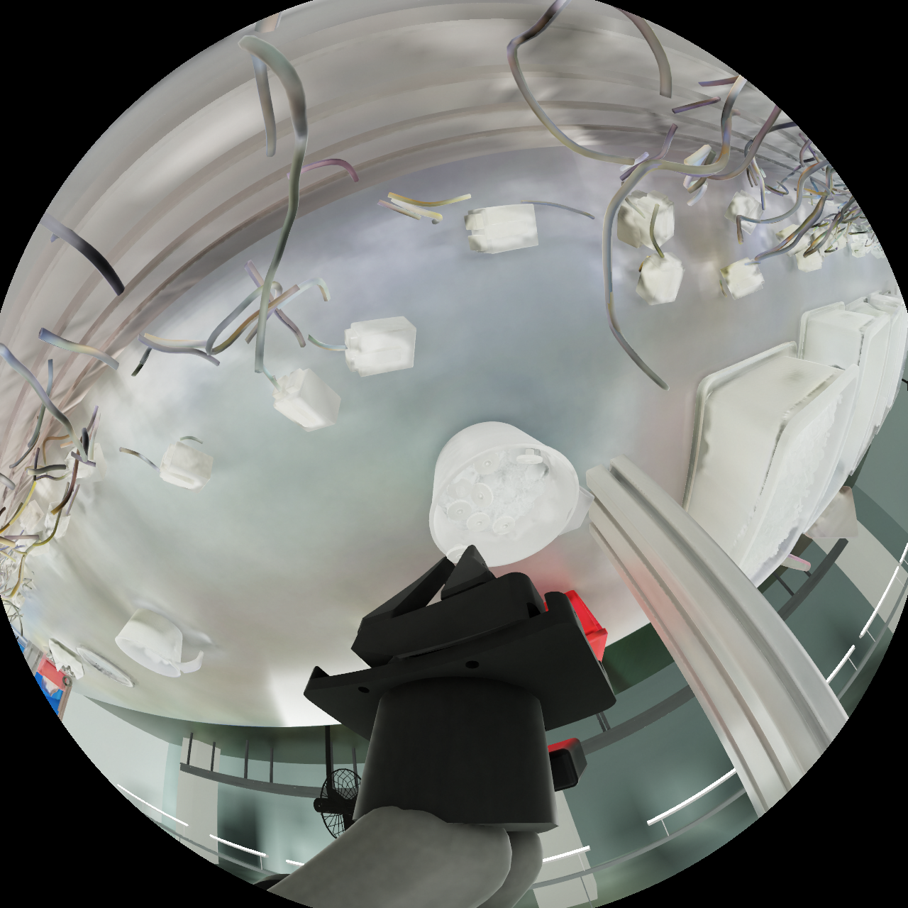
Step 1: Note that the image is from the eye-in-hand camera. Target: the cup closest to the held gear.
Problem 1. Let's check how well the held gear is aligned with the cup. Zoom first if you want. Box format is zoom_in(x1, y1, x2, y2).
zoom_in(280, 320, 640, 680)
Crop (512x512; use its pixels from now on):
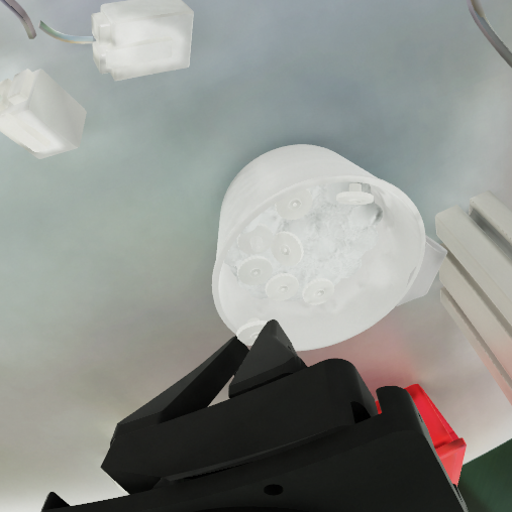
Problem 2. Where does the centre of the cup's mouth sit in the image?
(325, 276)
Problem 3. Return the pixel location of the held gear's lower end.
(253, 321)
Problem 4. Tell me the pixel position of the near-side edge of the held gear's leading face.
(251, 318)
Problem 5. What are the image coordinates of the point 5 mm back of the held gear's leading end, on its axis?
(255, 331)
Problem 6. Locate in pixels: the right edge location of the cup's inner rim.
(420, 236)
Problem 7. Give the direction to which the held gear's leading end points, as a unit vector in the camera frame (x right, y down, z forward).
[-0.18, -0.64, 0.75]
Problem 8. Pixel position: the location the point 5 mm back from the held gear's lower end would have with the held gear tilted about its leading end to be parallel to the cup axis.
(255, 330)
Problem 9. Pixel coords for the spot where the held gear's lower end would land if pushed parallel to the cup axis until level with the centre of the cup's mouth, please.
(251, 315)
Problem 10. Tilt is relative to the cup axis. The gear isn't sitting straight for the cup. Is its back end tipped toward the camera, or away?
Away
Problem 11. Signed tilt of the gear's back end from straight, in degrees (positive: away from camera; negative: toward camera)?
+10°
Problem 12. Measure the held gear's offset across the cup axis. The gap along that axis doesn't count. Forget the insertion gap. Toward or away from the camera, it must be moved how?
Toward the camera
